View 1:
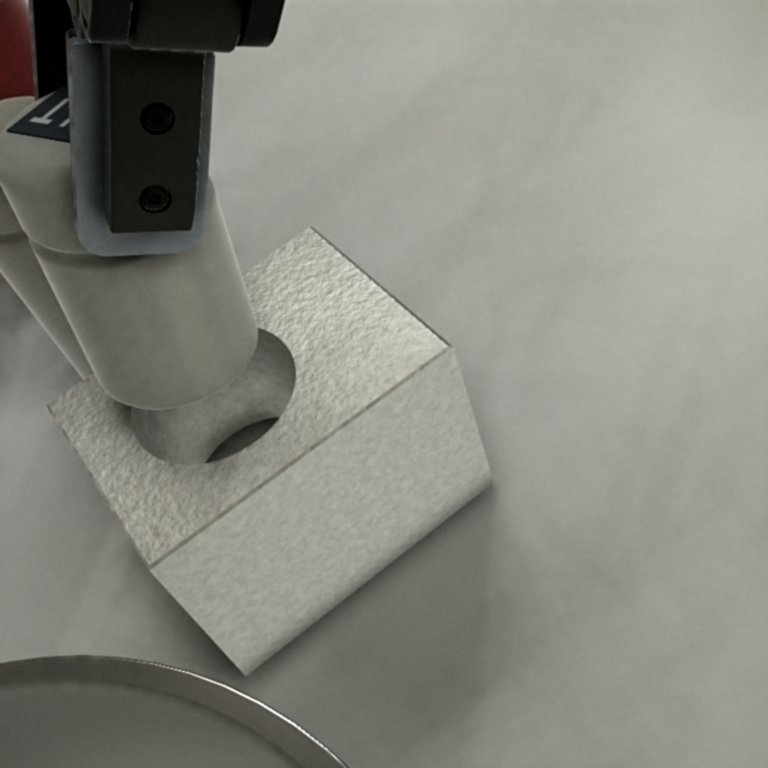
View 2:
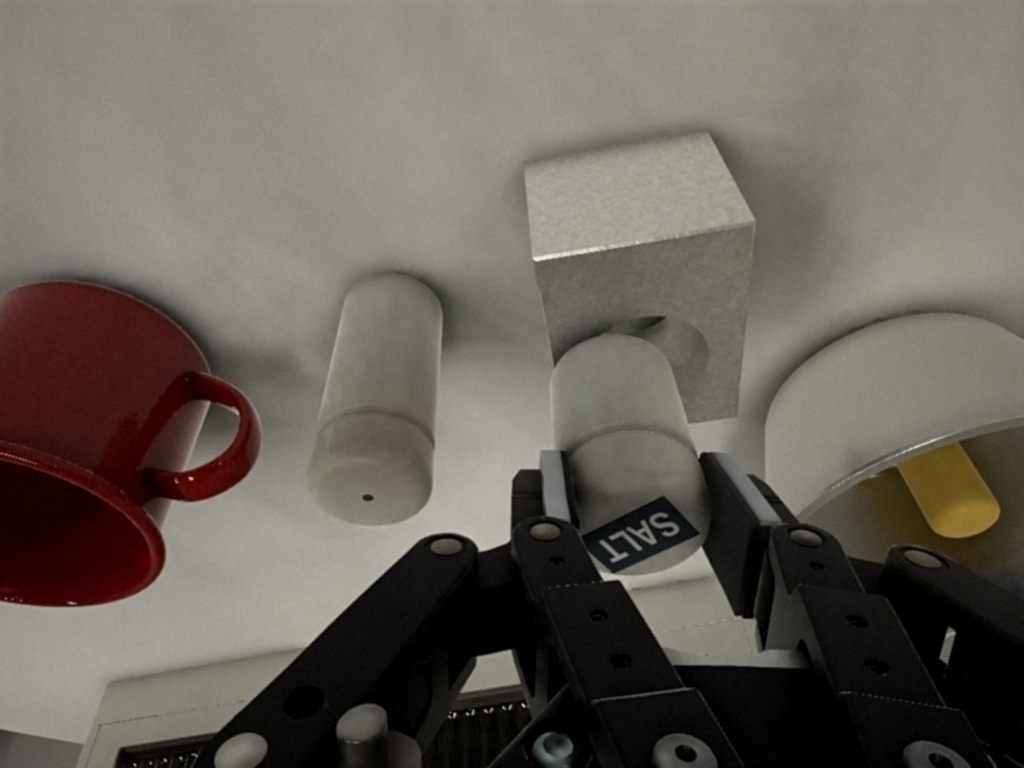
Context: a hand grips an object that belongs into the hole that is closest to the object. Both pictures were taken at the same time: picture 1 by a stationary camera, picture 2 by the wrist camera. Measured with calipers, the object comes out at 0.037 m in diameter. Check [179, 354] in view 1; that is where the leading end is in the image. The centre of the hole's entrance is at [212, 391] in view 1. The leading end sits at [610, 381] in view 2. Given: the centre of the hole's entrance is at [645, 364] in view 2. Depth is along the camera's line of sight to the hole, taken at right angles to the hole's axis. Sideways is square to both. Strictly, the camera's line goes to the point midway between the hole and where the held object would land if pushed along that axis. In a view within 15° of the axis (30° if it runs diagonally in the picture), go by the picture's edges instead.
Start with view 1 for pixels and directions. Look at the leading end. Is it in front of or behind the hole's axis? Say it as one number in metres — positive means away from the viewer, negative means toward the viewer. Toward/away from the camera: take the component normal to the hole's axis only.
0.0112

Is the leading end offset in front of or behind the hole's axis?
Behind

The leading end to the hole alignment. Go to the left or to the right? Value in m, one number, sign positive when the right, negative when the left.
0.0018

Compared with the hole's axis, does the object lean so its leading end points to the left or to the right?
Left

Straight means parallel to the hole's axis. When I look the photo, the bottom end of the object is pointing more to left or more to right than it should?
left

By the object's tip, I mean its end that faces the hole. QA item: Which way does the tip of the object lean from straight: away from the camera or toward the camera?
The tip leans 2.0° toward the camera.
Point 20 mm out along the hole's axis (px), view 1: [176, 332]
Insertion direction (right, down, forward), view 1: [0.24, 0.61, 0.75]
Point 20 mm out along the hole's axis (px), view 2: [657, 412]
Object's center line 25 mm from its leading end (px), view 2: [619, 435]
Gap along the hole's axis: 0.0041 m
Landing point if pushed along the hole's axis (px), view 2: [608, 371]
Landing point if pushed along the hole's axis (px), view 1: [187, 366]
